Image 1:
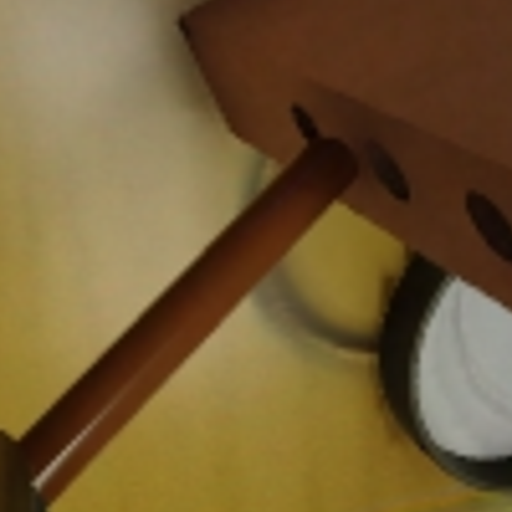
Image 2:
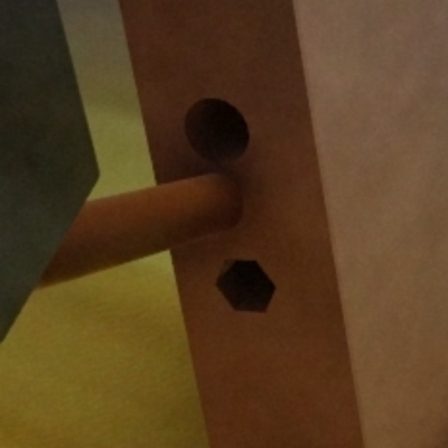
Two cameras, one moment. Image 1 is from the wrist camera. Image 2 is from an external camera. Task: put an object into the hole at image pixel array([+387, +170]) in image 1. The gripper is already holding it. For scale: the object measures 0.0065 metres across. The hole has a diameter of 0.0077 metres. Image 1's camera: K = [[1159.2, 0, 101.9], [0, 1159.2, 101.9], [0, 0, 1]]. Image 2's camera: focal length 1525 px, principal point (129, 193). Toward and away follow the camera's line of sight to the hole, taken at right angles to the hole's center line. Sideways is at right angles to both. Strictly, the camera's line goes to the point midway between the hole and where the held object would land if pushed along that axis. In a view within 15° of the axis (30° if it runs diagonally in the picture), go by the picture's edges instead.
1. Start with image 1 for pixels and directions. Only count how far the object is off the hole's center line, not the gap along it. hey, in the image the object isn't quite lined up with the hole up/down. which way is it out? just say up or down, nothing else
up
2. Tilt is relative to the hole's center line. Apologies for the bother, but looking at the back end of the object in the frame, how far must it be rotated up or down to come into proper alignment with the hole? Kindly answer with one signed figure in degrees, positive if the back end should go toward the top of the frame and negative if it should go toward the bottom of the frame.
+13°
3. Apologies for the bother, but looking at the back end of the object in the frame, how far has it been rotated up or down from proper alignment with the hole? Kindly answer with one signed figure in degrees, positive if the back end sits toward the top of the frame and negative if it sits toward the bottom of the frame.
-13°
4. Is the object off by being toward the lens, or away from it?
Away from the lens, 6.7 mm.
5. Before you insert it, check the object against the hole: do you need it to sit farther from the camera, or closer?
Closer
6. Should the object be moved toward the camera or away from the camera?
toward the camera
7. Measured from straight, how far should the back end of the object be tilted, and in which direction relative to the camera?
15°, away from the camera
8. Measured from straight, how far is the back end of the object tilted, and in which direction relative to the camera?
15°, toward the camera
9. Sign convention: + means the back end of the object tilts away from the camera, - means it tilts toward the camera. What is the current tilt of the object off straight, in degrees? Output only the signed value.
-15
